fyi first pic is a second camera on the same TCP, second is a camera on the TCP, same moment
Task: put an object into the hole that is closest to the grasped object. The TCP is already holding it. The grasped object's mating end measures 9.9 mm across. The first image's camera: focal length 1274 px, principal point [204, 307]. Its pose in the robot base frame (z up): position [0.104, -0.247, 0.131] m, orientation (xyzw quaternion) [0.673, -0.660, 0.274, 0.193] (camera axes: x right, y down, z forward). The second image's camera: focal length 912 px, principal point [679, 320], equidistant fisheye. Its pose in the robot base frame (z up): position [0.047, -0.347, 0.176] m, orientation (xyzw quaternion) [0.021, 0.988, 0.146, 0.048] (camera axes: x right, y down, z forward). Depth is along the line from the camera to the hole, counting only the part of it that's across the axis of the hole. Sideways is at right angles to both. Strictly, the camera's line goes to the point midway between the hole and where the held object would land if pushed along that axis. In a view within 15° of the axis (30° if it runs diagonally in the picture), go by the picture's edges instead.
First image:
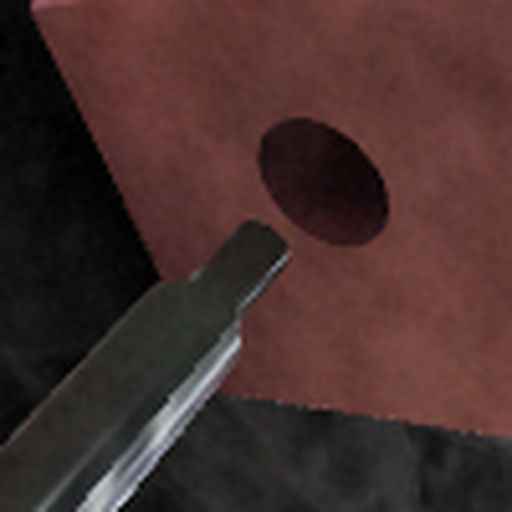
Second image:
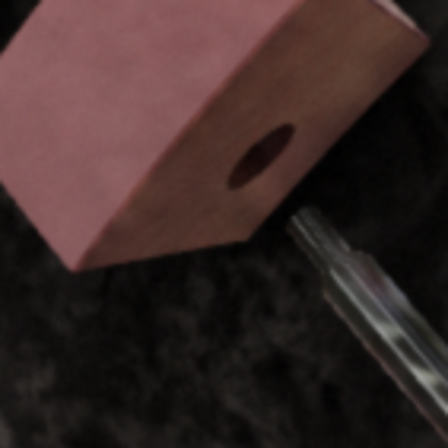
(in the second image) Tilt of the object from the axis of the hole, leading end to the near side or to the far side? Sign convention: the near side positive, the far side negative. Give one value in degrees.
-6.3
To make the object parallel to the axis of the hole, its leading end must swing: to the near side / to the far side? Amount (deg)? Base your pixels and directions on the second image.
6.3 degrees to the near side
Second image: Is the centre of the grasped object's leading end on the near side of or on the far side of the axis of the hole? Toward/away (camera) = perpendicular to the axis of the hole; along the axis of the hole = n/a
near side
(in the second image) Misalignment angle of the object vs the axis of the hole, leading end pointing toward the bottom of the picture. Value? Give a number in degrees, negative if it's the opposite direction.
-3.9
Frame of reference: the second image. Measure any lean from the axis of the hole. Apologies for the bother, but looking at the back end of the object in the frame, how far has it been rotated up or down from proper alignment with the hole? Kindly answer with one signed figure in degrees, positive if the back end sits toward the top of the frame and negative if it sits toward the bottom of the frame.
-3.9°
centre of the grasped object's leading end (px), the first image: [261, 247]
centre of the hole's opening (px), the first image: [321, 184]
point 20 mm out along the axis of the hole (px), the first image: [207, 301]
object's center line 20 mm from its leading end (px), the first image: [149, 375]
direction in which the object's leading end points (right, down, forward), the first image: [0.50, -0.57, 0.65]
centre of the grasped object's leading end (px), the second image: [300, 217]
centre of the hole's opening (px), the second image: [260, 156]
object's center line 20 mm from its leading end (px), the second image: [373, 307]
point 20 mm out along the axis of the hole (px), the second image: [337, 239]
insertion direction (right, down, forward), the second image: [-0.69, -0.71, -0.15]
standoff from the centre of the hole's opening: 13 mm
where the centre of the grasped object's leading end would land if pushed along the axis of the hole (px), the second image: [250, 162]
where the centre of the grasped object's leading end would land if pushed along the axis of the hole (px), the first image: [334, 172]
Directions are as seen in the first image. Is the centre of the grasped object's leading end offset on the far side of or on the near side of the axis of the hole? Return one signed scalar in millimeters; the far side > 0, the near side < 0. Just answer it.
-3
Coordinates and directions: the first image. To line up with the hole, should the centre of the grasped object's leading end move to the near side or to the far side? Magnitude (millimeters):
3 mm to the far side
